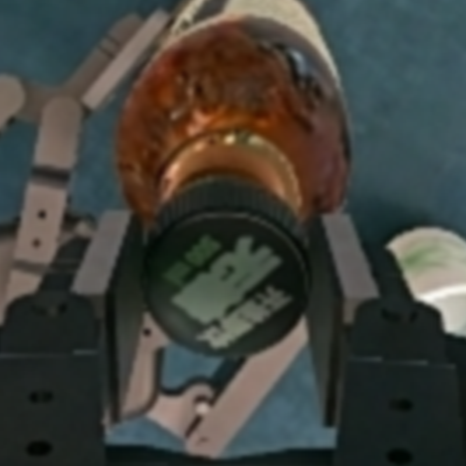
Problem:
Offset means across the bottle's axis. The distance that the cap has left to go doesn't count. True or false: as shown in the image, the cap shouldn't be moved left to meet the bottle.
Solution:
False
